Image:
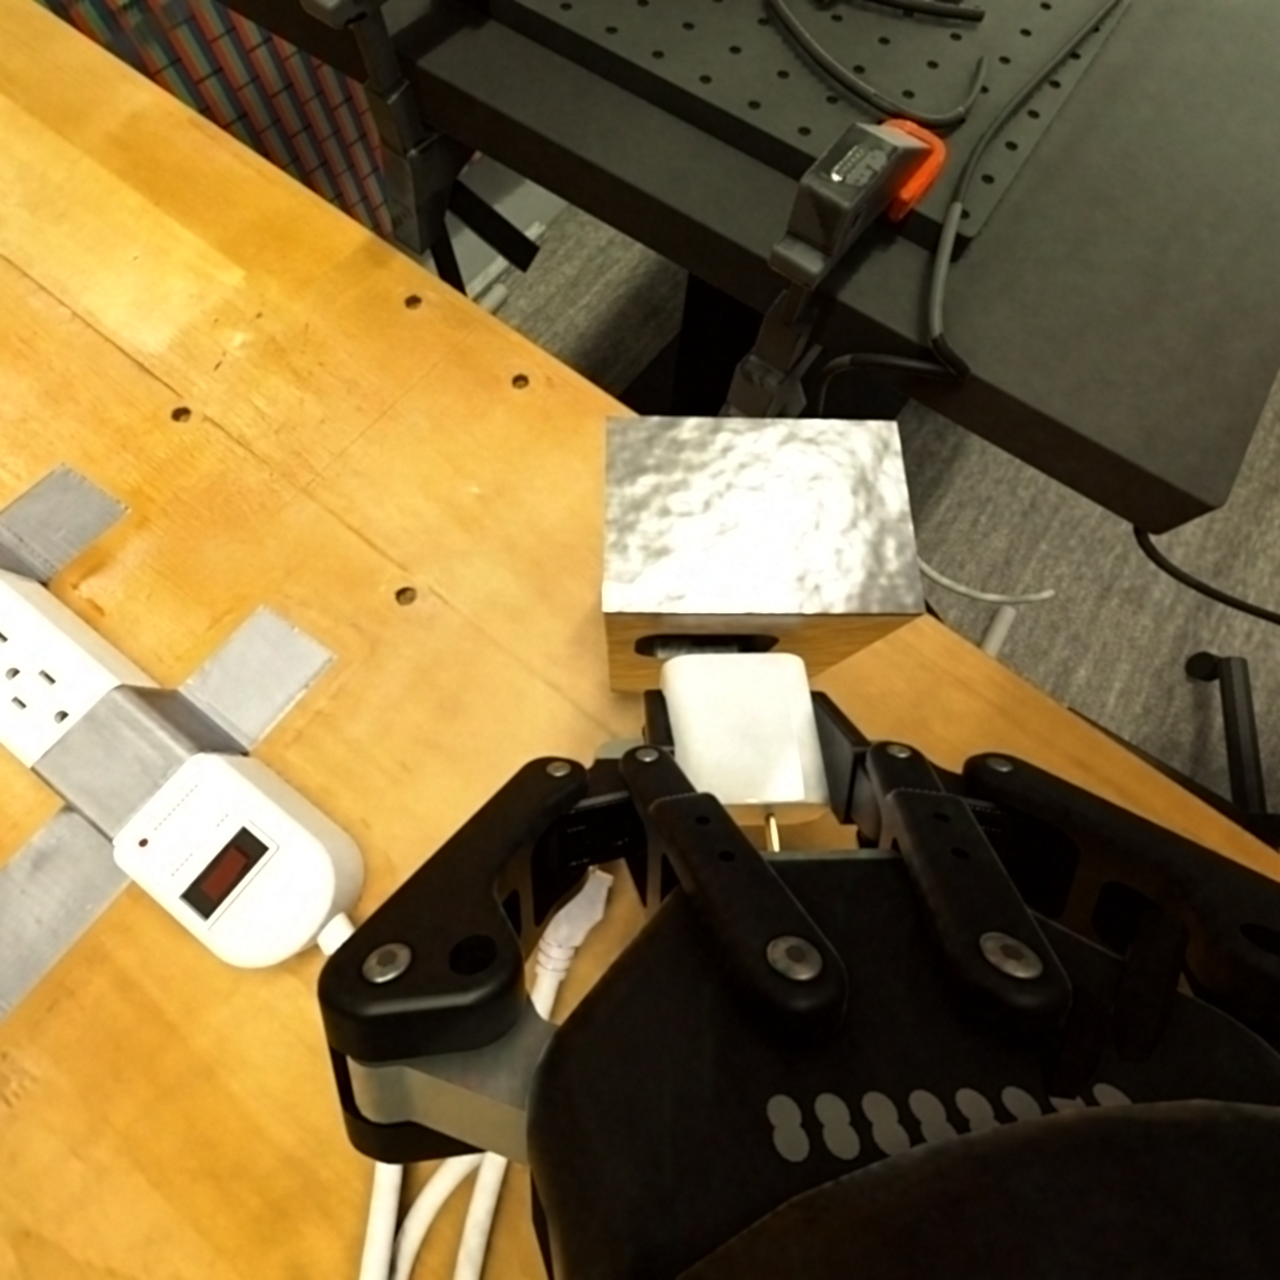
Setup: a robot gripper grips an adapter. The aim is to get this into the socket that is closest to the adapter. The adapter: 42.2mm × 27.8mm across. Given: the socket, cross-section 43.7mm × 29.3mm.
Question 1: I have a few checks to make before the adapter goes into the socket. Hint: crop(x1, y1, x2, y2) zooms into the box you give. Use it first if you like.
crop(530, 570, 870, 910)
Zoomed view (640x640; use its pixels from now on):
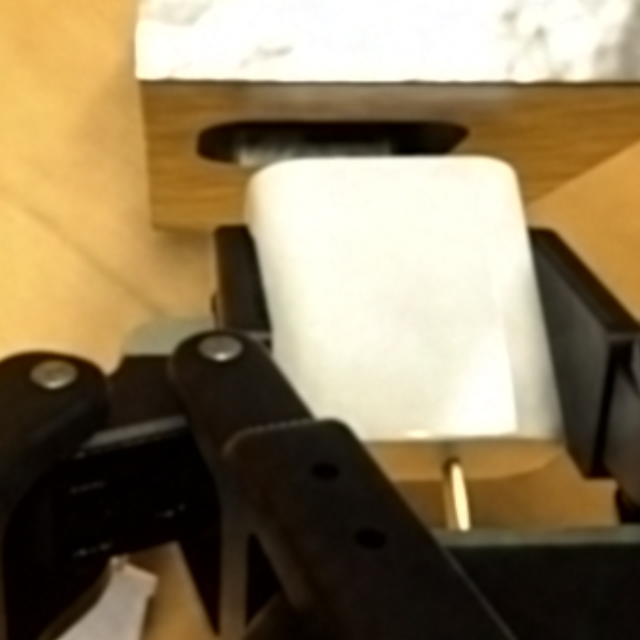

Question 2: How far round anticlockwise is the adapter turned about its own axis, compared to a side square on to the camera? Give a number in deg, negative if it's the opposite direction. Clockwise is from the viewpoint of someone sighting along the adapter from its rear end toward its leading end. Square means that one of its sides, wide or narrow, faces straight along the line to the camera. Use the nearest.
-11

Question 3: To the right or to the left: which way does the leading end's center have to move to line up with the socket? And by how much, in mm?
left, 7.3 mm

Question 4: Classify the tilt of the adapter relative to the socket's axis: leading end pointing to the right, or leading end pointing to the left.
left

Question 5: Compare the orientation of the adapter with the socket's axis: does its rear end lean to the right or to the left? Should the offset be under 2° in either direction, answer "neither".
right

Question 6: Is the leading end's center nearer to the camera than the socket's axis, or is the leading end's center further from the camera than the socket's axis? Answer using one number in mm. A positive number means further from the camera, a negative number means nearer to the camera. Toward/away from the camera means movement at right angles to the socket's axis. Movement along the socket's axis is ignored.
-0.2

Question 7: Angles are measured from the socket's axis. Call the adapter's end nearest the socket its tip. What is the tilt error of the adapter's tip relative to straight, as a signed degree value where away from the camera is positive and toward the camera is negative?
+14°

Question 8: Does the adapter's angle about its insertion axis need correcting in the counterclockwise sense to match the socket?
No.

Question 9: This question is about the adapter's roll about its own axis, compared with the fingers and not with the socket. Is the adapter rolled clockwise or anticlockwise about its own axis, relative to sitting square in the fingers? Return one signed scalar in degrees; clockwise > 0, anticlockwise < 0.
-1
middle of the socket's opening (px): (328, 144)
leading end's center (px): (375, 196)
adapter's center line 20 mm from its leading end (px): (388, 314)
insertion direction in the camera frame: [0.00, -0.96, 0.27]
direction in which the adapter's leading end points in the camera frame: [-0.02, -0.87, 0.49]
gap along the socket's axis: 9.1 mm
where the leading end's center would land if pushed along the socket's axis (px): (372, 142)
